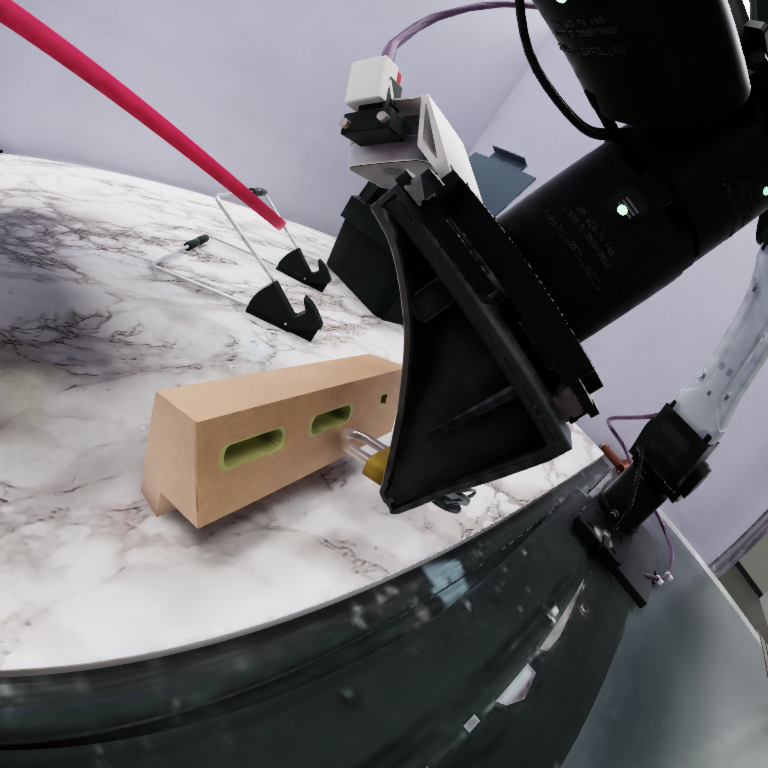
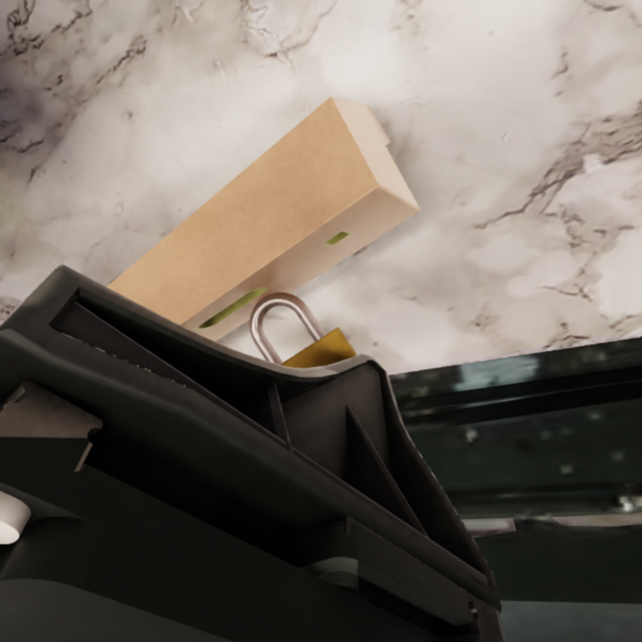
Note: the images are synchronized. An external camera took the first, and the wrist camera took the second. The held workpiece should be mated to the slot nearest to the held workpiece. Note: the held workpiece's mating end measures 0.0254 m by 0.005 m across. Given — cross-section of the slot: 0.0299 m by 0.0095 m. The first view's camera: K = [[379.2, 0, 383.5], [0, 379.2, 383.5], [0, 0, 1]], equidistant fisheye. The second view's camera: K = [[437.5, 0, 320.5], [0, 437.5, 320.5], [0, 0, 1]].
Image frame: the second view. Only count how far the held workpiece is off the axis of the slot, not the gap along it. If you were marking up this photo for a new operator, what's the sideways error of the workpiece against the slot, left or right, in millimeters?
Right, 12.5 mm
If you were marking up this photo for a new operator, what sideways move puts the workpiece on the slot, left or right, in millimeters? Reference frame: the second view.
Left, 12.5 mm
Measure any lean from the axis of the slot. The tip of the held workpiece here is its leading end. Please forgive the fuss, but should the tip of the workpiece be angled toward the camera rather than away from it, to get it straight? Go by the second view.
No
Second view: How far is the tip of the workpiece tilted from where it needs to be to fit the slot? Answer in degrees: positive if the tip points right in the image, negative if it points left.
-8°
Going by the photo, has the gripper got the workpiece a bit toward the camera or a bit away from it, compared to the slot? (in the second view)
A bit away from the camera, 2.5 mm.
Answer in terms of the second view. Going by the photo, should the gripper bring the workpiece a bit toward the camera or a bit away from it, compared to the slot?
A bit toward the camera, 2.5 mm.
